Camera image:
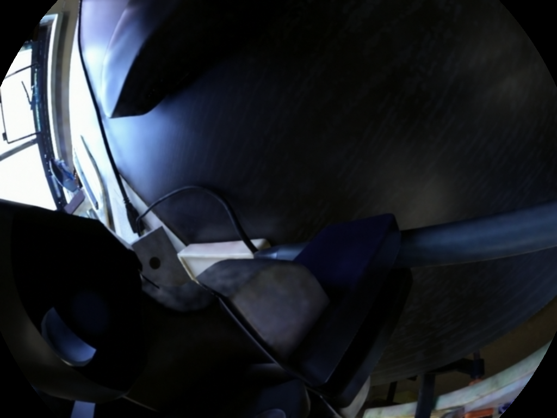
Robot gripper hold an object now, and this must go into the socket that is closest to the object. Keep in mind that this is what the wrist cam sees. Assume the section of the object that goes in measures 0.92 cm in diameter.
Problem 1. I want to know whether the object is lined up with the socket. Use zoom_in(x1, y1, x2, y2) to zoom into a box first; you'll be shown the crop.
zoom_in(60, 120, 350, 410)
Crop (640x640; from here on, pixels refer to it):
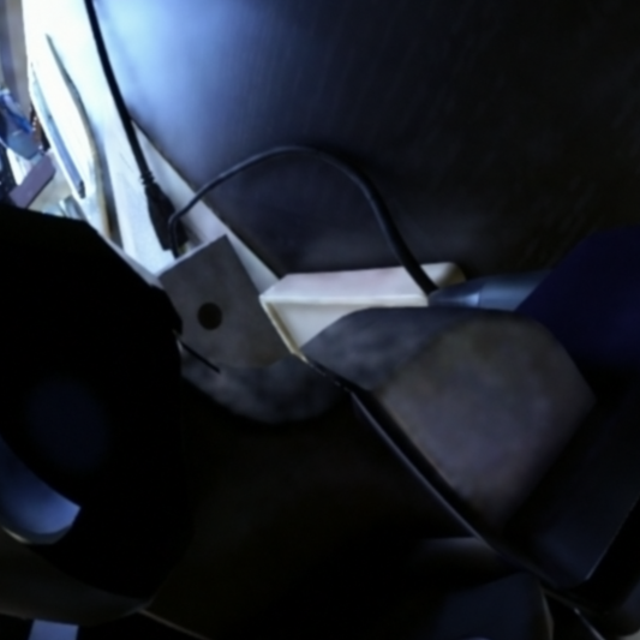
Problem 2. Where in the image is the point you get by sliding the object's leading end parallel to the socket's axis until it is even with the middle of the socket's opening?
[209, 315]
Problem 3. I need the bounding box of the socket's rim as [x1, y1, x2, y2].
[197, 302, 222, 330]
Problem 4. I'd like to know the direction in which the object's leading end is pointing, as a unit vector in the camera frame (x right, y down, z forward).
[-0.60, 0.19, 0.78]
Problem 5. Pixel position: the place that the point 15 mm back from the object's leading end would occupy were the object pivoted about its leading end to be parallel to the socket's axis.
[491, 295]
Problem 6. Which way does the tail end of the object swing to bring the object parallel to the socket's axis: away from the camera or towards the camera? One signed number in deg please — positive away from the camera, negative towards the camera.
15.4
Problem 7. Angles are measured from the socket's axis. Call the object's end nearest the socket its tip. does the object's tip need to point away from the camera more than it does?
no
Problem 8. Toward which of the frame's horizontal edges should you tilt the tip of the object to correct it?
Toward the bottom edge
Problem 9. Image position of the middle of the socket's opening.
[210, 316]
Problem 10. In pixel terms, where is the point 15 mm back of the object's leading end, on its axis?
[477, 301]
